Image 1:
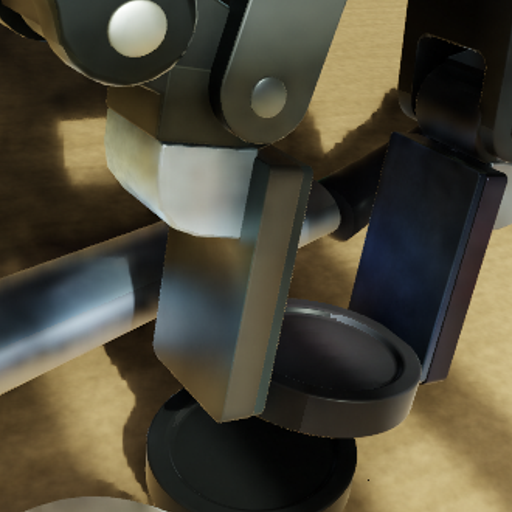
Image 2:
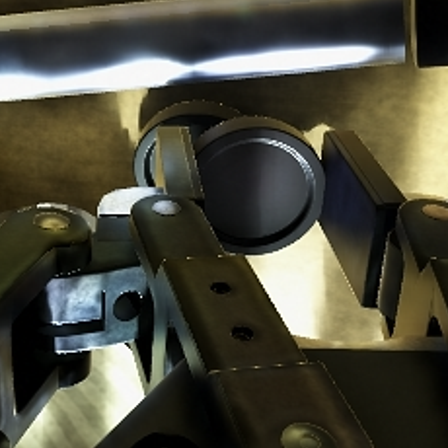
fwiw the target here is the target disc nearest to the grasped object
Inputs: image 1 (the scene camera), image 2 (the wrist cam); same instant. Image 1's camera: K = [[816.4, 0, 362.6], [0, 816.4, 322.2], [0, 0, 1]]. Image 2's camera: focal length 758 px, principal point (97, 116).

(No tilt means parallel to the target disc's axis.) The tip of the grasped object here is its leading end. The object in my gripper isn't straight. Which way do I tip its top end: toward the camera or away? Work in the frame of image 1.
Toward the camera.
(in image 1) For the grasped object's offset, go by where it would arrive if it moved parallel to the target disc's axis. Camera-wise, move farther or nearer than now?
Nearer
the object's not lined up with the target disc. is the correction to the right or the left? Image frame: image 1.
to the left
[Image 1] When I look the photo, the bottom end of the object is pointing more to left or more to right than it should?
left
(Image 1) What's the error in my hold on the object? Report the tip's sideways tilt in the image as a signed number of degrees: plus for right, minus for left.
-4°
